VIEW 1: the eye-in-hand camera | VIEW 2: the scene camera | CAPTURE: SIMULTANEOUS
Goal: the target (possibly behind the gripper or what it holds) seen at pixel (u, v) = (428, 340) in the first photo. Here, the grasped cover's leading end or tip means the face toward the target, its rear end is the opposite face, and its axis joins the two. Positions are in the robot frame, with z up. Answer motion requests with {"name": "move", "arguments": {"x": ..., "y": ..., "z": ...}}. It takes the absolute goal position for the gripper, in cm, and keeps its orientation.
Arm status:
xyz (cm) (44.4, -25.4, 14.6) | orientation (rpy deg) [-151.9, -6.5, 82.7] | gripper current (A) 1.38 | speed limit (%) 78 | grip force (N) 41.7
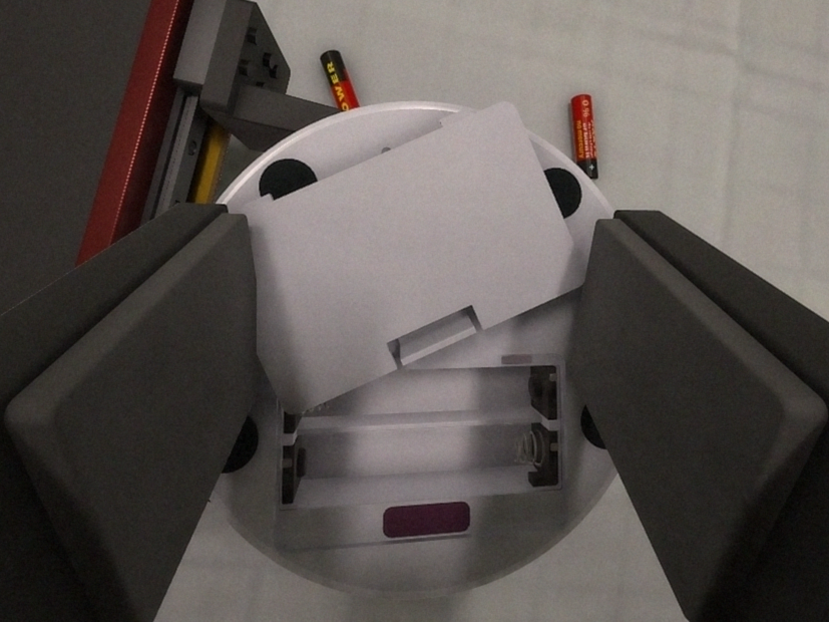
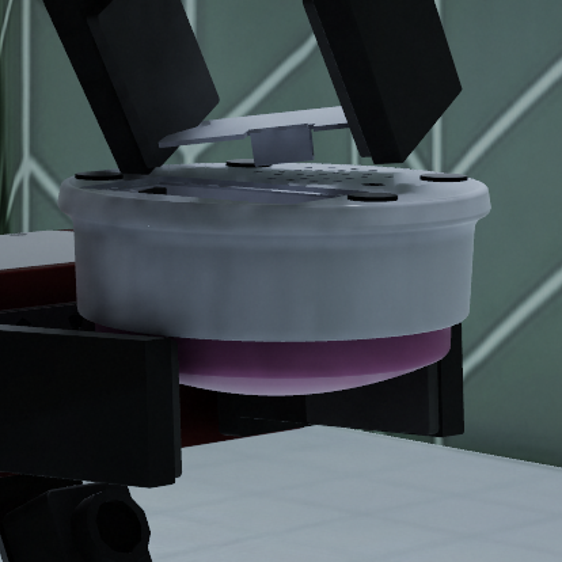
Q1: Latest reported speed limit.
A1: 78%
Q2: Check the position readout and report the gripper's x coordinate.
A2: 44.4 cm
